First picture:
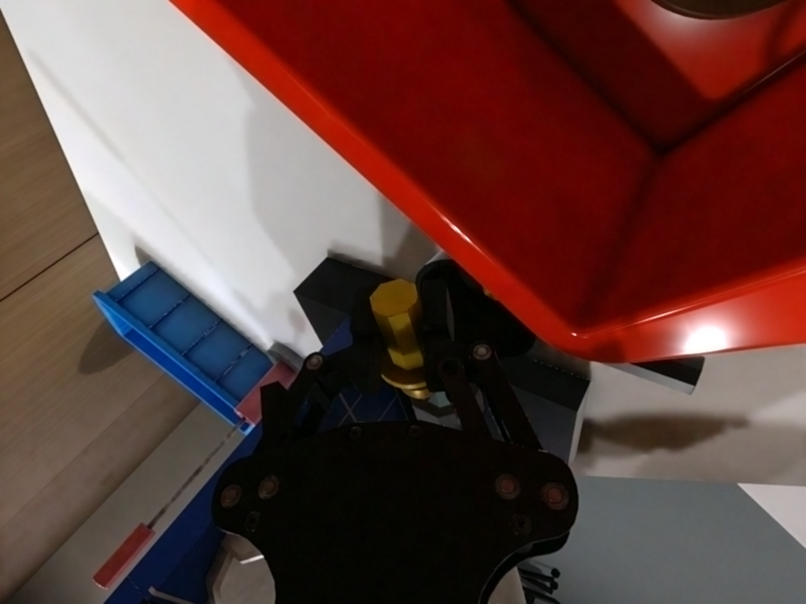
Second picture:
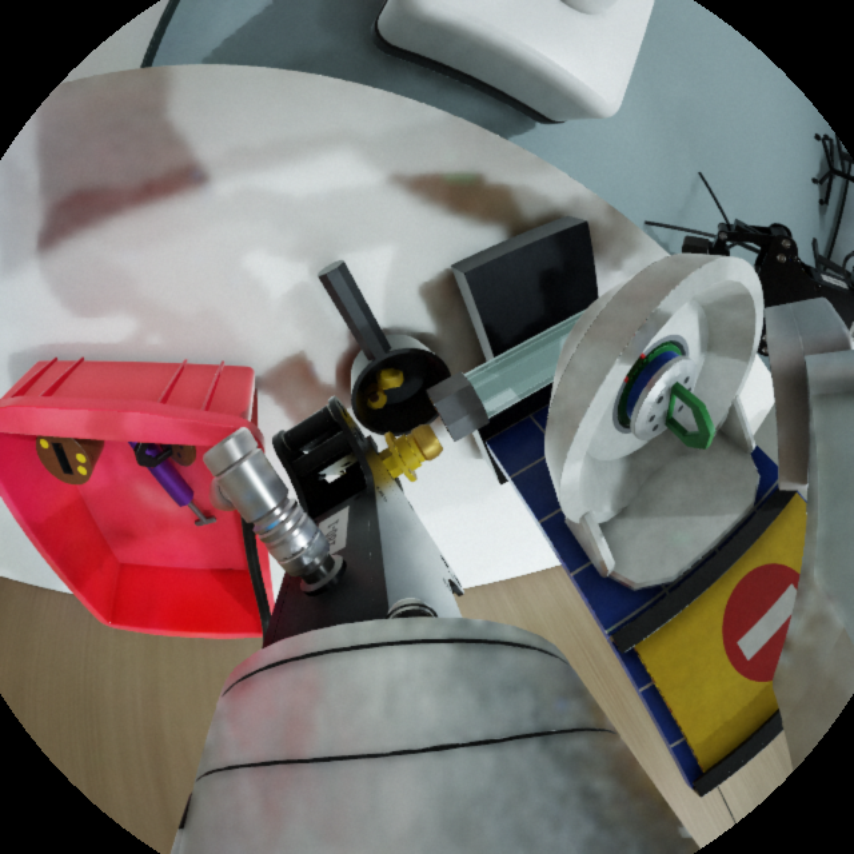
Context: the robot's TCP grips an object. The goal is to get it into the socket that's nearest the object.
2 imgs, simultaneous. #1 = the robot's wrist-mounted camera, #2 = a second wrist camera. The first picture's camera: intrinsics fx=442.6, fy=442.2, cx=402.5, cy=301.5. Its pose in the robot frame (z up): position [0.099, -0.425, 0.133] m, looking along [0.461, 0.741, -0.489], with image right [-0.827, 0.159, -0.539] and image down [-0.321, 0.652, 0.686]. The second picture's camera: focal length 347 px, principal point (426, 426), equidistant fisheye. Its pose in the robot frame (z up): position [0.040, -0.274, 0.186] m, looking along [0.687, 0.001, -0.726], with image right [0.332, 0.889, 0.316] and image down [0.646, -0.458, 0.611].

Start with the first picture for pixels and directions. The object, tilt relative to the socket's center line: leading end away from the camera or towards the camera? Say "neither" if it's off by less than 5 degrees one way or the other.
neither
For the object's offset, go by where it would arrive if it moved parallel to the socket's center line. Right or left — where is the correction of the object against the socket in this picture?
Right
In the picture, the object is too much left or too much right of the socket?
Too much left
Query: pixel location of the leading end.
(422, 382)
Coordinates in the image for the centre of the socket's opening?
(442, 383)
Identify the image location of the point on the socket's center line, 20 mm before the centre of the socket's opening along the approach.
(435, 355)
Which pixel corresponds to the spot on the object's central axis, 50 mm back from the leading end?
(395, 301)
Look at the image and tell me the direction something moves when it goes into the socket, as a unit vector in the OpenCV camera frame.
[0.20, 0.67, 0.72]
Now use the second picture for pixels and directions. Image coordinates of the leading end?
(436, 436)
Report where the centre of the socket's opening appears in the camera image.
(440, 416)
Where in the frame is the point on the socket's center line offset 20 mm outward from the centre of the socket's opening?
(405, 436)
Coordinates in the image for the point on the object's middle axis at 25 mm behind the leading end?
(393, 461)
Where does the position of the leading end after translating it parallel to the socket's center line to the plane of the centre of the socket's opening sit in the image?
(447, 430)
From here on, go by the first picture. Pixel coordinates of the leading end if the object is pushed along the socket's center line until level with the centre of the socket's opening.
(425, 390)
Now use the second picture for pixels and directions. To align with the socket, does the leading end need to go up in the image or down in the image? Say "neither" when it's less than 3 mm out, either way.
up
